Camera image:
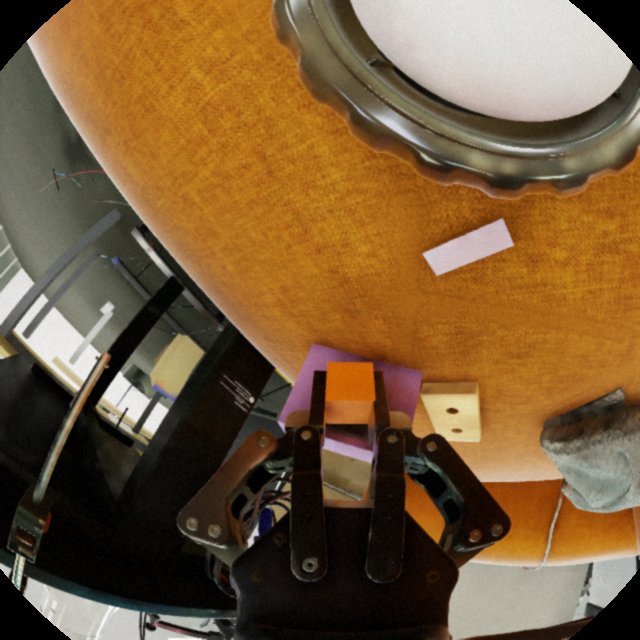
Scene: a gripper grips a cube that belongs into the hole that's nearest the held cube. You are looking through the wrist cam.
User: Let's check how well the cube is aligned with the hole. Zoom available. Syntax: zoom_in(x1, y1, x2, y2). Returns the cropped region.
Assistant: zoom_in(290, 360, 400, 470)
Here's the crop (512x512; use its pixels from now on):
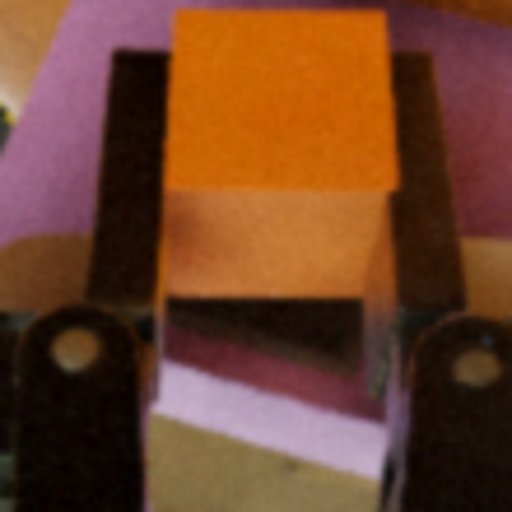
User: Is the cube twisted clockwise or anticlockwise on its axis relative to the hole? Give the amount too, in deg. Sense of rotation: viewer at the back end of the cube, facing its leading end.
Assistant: 17° anticlockwise
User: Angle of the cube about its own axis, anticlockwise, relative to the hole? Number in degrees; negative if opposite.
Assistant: 17
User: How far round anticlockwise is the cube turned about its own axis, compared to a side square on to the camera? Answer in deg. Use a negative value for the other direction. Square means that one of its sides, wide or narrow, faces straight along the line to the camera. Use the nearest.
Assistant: 4
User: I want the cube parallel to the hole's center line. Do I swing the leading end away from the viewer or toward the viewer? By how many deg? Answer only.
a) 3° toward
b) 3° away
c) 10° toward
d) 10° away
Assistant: d
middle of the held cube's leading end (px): (272, 211)
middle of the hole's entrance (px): (270, 229)
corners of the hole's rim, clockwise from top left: (203, 108), (401, 163), (342, 357), (131, 293)
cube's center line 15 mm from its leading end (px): (277, 146)
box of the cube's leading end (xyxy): [169, 129, 374, 298]
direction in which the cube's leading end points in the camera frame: [0.04, 0.75, 0.66]
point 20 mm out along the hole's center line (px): (273, 169)
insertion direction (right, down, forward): [0.07, 0.63, 0.77]
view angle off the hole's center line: 21°
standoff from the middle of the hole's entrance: 5.4 mm
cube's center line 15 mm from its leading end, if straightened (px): (275, 164)
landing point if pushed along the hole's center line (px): (271, 226)
